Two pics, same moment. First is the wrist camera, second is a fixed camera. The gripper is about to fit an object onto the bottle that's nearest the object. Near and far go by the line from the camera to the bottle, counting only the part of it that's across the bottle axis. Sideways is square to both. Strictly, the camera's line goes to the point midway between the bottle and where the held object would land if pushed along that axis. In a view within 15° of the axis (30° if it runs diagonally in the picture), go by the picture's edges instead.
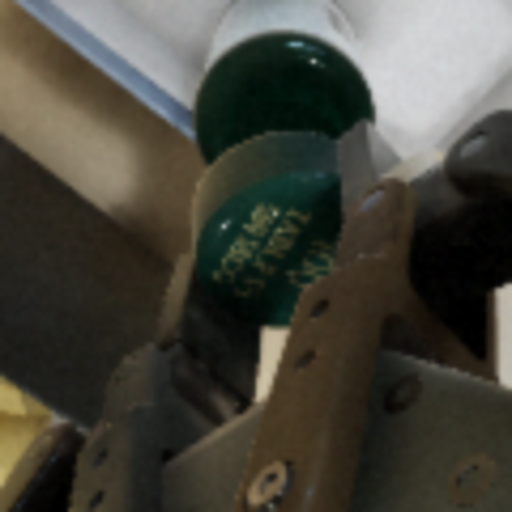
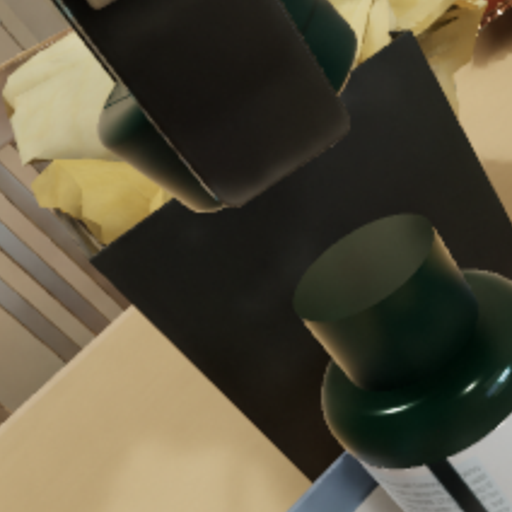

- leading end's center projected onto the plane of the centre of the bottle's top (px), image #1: (284, 152)
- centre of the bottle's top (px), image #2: (362, 265)
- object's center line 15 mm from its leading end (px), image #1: (295, 252)
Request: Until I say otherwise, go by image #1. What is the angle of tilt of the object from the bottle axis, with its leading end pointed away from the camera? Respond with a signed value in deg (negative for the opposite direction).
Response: -11
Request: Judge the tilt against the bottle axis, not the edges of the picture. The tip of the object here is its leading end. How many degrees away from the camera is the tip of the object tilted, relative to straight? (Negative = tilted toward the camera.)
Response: -11°
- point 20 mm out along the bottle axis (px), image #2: (302, 179)
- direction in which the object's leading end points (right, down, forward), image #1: [-0.20, -0.58, 0.79]
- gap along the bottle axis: 31.3 mm
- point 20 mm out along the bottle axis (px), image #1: (283, 193)
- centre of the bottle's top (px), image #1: (284, 159)
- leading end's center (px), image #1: (284, 207)
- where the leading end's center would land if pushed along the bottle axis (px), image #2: (370, 262)
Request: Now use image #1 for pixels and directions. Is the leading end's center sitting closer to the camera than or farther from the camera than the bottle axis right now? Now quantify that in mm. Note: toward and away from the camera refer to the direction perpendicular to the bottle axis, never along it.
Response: closer, 1.9 mm
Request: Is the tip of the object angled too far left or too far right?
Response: Too far left
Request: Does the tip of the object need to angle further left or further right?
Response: Further right
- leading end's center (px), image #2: (272, 119)
